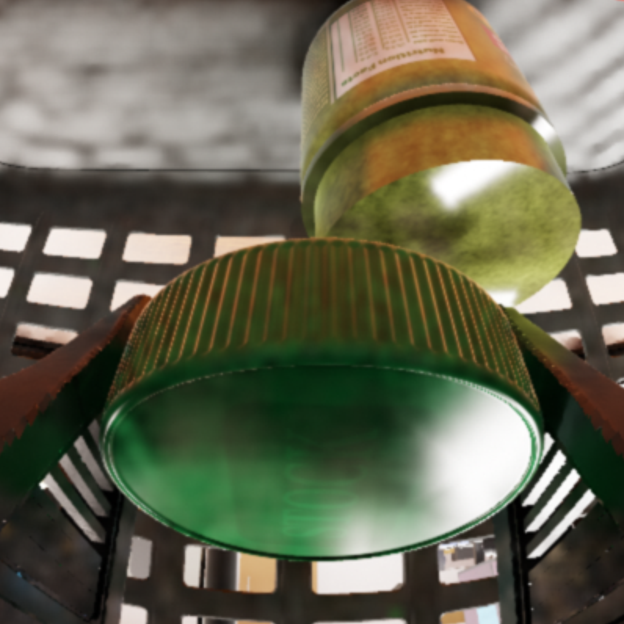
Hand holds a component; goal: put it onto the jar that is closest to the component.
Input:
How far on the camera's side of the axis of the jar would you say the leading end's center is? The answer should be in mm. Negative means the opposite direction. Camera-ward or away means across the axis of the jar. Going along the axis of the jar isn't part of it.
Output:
8.3
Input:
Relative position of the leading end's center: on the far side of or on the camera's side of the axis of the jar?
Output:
Camera's side
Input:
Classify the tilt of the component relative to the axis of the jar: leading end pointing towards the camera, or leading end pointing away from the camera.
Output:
Away
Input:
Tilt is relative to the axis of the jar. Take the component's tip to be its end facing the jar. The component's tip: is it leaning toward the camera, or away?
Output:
away
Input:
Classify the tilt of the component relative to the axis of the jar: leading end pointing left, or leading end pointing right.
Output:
Left
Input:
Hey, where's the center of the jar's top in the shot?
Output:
(453, 264)
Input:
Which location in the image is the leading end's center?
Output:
(321, 395)
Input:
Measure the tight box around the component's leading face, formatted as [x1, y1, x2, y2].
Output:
[130, 237, 513, 482]
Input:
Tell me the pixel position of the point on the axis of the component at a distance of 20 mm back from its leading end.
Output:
(321, 497)
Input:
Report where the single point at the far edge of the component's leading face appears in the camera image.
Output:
(349, 481)
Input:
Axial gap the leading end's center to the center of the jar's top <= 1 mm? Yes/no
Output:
No
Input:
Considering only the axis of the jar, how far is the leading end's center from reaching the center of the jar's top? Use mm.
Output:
29.9 mm
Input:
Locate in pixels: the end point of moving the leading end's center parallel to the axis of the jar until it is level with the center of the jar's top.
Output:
(320, 259)
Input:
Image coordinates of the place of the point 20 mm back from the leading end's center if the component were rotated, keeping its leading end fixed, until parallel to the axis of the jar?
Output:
(322, 507)
